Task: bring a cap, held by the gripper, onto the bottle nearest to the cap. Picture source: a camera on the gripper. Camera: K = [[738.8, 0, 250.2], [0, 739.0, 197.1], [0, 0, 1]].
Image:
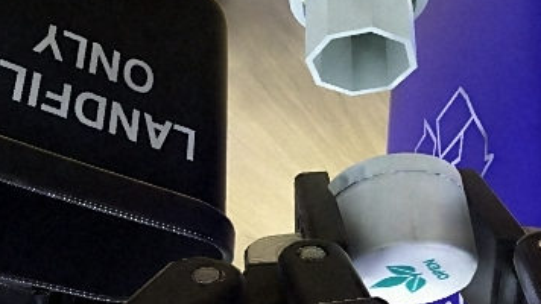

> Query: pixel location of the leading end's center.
(391, 192)
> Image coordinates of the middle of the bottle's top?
(361, 63)
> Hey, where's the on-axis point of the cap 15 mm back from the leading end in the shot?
(401, 253)
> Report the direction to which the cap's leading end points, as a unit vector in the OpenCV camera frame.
[-0.03, -0.84, 0.54]
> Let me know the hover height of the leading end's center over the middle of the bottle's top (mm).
25
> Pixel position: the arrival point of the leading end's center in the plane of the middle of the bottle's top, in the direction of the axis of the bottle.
(386, 94)
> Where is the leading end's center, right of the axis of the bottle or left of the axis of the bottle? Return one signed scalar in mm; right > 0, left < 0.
+5
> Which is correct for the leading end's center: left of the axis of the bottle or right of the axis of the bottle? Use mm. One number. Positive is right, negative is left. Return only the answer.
+5
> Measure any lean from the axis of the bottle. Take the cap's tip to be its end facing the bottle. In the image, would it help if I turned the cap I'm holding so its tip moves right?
Yes
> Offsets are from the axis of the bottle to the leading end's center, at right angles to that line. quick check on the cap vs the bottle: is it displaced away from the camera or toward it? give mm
away from the camera, 13 mm
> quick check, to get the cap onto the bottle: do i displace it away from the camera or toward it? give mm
toward the camera, 13 mm
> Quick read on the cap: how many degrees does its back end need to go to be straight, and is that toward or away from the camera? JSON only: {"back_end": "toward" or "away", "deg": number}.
{"back_end": "away", "deg": 5.3}
